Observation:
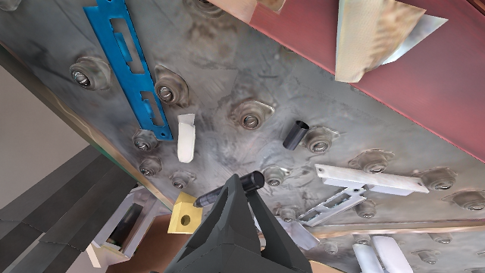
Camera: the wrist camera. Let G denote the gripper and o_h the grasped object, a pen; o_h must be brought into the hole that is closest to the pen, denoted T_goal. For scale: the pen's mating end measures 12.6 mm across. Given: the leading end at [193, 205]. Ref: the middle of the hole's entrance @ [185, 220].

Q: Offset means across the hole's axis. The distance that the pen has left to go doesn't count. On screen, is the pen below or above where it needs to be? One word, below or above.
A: above
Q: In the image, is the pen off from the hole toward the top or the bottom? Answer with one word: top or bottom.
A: top
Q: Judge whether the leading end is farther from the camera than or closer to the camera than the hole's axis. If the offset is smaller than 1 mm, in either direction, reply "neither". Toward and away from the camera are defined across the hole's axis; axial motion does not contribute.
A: farther
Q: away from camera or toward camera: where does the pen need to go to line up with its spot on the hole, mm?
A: toward camera, 8.3 mm
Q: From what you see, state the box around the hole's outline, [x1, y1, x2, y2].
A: [180, 214, 190, 225]
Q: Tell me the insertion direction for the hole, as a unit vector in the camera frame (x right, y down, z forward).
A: [-0.59, 0.45, 0.67]
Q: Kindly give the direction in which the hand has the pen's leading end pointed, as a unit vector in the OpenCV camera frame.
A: [-0.58, 0.45, 0.68]
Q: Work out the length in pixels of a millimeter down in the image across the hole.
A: 0.8
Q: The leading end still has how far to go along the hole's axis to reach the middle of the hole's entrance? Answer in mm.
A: Hard to tell from this far: roughly 11 to 38 mm. A closer look would settle it.
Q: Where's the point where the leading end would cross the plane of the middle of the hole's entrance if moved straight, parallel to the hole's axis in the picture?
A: [189, 206]
